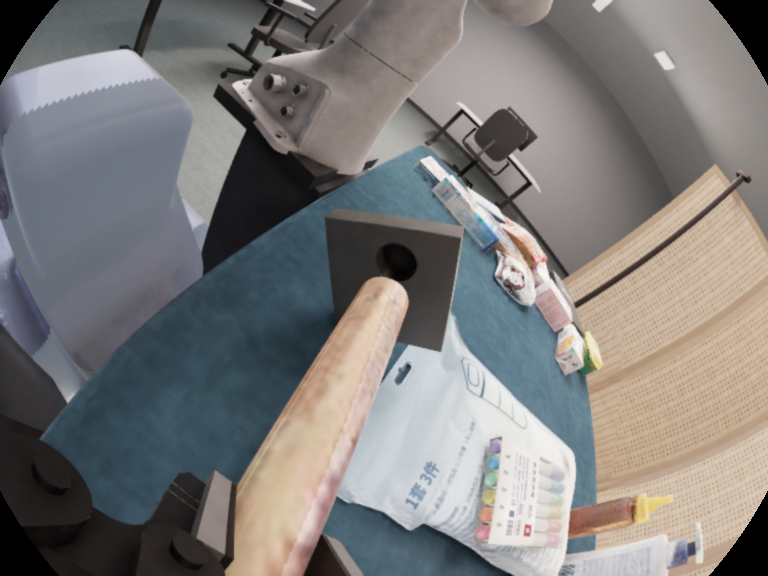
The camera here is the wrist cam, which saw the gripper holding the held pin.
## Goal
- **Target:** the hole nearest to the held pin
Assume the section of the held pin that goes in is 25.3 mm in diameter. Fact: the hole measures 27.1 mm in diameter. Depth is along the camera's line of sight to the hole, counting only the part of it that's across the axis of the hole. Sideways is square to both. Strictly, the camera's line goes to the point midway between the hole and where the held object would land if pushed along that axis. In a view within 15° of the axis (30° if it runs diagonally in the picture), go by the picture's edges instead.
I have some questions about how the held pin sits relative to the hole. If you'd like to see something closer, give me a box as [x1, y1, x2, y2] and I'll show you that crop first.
[200, 190, 510, 500]
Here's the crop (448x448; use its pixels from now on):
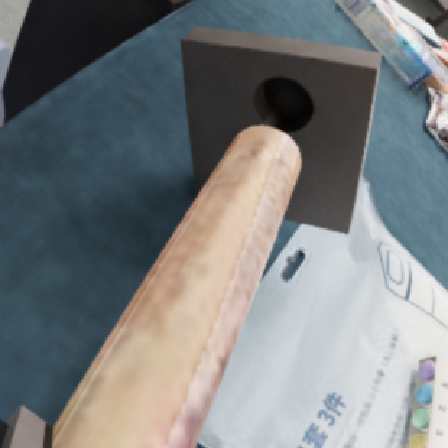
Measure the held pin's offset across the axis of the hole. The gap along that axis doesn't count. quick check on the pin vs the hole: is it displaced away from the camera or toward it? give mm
toward the camera, 6 mm
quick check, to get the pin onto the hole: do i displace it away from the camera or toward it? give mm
away from the camera, 6 mm
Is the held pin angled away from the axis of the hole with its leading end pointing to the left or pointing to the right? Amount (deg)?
left, 2°
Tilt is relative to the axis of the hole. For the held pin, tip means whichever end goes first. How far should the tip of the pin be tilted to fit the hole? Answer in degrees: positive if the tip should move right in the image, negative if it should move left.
+2°
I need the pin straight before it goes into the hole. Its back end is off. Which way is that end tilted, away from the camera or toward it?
Toward the camera.
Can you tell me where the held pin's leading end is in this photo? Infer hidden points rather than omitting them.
(267, 154)
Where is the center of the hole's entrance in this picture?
(283, 105)
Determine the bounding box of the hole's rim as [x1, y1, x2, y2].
[254, 76, 313, 131]
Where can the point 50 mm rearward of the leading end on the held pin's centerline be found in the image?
(218, 252)
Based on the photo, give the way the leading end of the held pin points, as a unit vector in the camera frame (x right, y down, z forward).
[0.26, -0.49, 0.83]
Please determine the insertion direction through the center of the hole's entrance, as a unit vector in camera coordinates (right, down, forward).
[0.33, -0.54, 0.78]
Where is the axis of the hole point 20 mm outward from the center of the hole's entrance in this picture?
(267, 128)
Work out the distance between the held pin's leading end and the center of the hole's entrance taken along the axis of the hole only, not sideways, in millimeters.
41 mm
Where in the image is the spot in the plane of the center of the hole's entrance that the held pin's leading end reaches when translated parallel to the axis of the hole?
(298, 101)
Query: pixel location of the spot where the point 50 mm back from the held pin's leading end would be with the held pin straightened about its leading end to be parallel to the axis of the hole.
(206, 257)
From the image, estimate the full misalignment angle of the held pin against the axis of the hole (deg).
6°
